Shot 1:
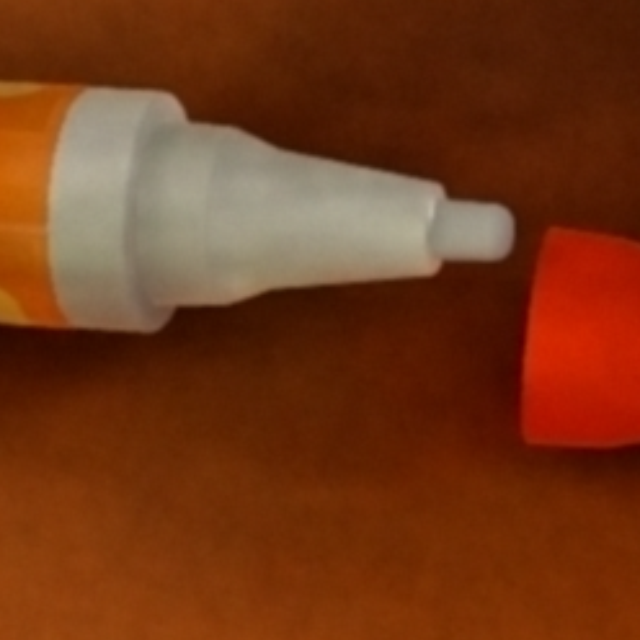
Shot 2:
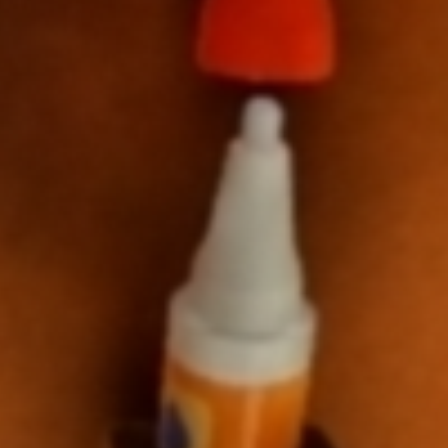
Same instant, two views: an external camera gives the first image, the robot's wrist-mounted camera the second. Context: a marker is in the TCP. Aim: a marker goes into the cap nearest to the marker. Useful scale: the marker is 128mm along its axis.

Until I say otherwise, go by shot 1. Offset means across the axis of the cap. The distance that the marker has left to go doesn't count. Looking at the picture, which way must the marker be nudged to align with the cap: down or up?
Down
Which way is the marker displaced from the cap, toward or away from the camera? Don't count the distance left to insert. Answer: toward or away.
toward
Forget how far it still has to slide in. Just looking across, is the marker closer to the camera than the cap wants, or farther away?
closer
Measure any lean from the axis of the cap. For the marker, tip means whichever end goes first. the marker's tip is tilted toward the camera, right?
yes
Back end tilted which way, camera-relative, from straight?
Away from the camera.
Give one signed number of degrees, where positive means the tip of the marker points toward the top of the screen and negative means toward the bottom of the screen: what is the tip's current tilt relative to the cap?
2
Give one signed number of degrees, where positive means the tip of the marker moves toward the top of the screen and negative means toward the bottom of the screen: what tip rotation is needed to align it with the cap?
-2
